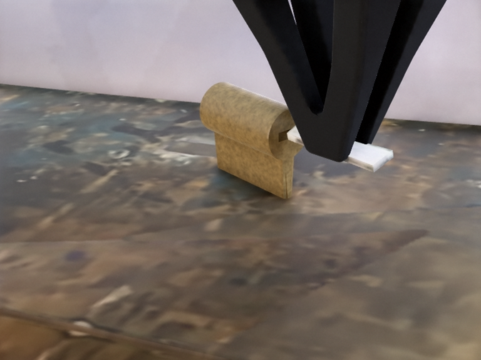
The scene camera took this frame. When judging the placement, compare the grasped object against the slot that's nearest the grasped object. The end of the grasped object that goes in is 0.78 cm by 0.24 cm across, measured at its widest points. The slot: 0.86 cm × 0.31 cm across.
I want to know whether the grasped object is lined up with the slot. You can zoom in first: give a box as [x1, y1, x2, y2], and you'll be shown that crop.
[250, 80, 350, 180]
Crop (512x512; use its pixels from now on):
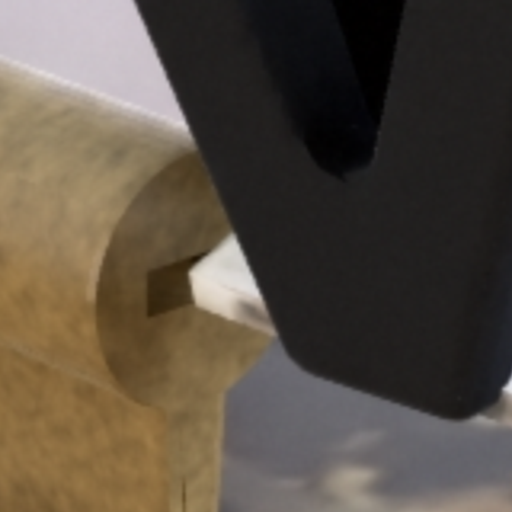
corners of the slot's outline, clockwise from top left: (146, 271), (250, 237), (250, 284), (146, 318)
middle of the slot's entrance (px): (198, 278)
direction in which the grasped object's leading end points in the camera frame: [-0.67, -0.26, 0.69]

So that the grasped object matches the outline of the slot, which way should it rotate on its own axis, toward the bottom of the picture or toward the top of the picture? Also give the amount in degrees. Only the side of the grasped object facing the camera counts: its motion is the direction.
12° up

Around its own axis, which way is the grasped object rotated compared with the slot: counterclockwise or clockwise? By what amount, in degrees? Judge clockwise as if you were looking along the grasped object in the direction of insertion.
12° counterclockwise
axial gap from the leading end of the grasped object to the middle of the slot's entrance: 0.002 m
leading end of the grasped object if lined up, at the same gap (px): (217, 285)

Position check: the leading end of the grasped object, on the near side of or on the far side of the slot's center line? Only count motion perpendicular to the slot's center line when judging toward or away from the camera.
near side

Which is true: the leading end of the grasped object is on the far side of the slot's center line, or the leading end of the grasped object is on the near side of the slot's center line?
near side
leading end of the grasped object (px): (211, 263)

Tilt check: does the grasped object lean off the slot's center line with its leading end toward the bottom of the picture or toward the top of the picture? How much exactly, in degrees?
3° down

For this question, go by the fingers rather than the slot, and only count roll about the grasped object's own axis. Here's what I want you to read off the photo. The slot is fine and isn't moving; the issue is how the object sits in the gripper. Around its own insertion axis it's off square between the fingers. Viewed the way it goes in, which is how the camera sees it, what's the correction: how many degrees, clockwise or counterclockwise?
11 degrees clockwise

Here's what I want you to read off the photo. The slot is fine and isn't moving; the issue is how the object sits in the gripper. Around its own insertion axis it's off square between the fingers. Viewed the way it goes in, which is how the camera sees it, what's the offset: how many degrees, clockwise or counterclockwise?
11 degrees counterclockwise
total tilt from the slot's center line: 4°
